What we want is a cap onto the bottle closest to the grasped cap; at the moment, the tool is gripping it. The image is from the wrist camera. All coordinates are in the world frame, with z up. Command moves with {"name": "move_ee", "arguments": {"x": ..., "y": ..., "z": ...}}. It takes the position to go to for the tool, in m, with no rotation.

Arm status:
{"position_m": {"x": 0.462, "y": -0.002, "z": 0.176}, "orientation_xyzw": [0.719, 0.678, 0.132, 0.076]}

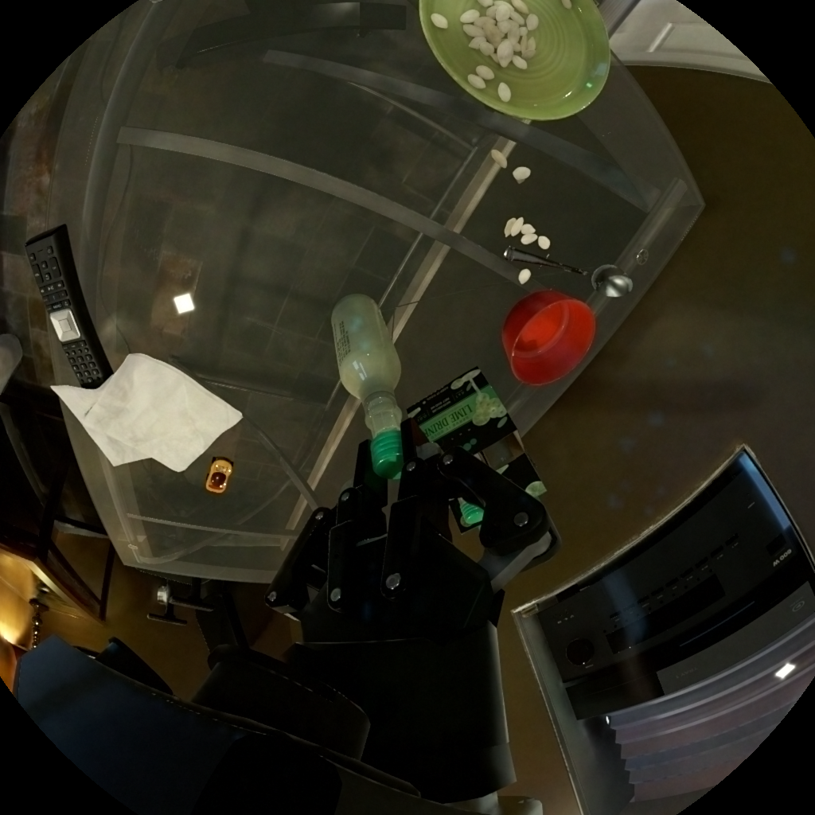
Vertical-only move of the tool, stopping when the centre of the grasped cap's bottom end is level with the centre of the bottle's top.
{"name": "move_ee", "arguments": {"x": 0.462, "y": -0.002, "z": 0.161}}

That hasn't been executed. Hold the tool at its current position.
{"name": "move_ee", "arguments": {"x": 0.462, "y": -0.002, "z": 0.176}}
